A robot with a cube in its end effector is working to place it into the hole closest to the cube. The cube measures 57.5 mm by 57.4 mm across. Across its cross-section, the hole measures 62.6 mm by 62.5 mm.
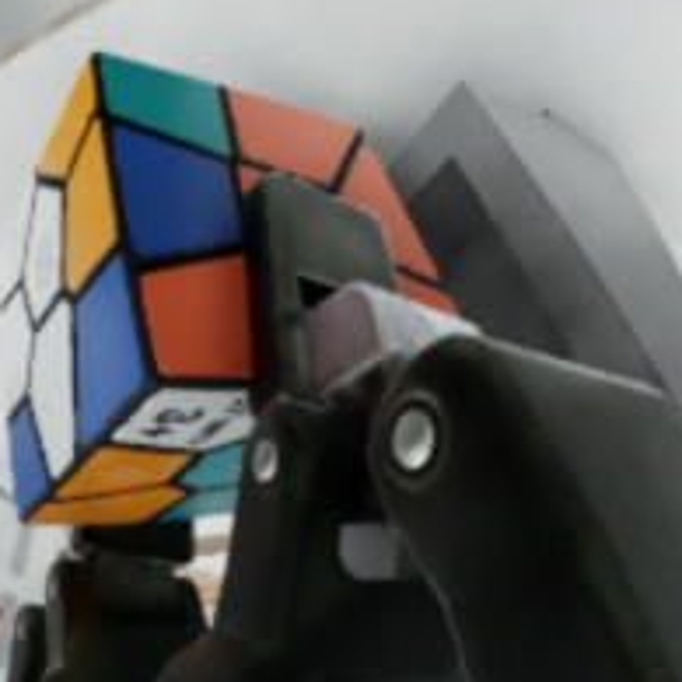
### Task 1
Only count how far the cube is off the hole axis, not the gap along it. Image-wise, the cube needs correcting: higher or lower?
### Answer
Lower

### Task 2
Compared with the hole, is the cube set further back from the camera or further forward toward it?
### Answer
Further back
